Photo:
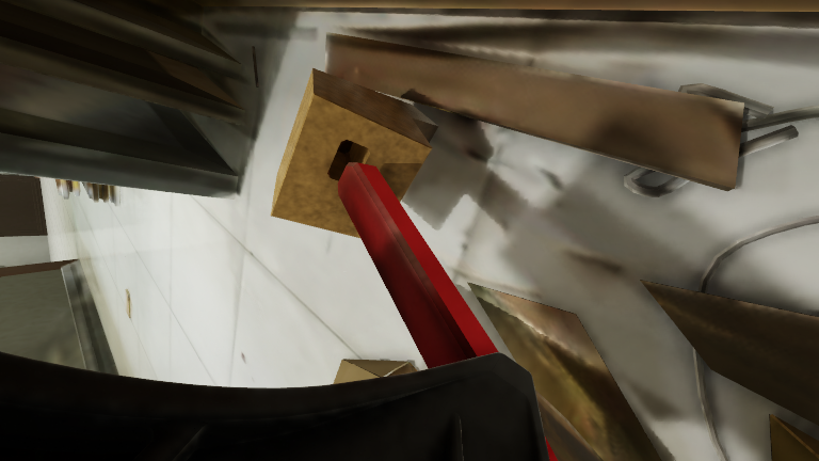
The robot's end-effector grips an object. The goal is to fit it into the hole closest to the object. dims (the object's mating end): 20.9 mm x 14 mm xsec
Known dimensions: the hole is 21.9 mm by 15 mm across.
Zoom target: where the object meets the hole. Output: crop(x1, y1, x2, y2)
crop(260, 70, 490, 300)
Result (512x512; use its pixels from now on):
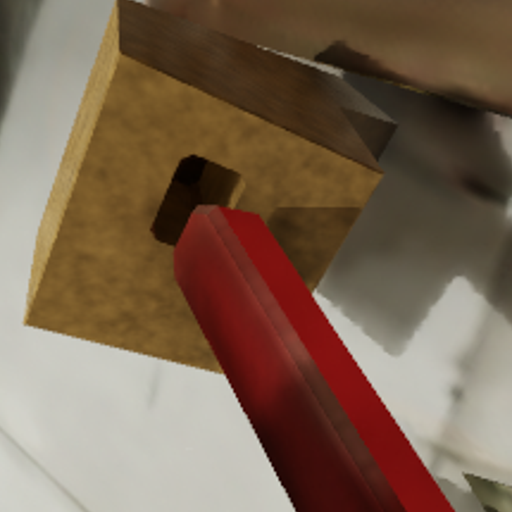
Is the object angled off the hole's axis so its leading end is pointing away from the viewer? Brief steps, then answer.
Leading end at (207, 231)
50 mm back along its center line: (309, 408)
If it were straight, that would be at (240, 383)
The difference has a component of 50.0 px away from the viewer
At about 4.24 px/mm, that's 50.0 / 4.24 = 11.8 mm
Its back end leans asin(11.8 / 50) = 14° that way, so its leading end points toward the viewer
=> No
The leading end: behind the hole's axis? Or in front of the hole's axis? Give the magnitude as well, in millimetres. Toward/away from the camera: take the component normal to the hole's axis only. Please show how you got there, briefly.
Leading end at (207, 231), hole at (197, 207)
Gap along the axis ≈ 5.8 mm
Pushed straight in, it lands at (204, 218)
Its miss has a component of 12.0 px away from the viewer
Scale that way ≈ 4.11 px/mm
Offset = 12.0 / 4.11 = 2.9 mm
=> Behind, 2.9 mm
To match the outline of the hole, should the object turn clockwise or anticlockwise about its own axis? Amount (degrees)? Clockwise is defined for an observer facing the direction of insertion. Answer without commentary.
Clockwise, 1°
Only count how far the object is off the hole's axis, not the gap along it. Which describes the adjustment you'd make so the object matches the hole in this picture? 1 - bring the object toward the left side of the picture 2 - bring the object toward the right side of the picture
1
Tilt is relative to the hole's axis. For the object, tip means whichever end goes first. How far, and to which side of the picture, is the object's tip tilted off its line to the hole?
13° to the left
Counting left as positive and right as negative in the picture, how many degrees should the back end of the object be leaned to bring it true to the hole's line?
13°
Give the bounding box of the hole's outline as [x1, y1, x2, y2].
[146, 150, 249, 258]
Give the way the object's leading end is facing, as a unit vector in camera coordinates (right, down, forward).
[-0.46, -0.73, 0.51]
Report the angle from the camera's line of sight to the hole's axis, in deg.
27°
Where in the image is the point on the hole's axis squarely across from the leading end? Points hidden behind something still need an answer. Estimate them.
(200, 220)
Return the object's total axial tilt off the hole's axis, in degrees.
19°
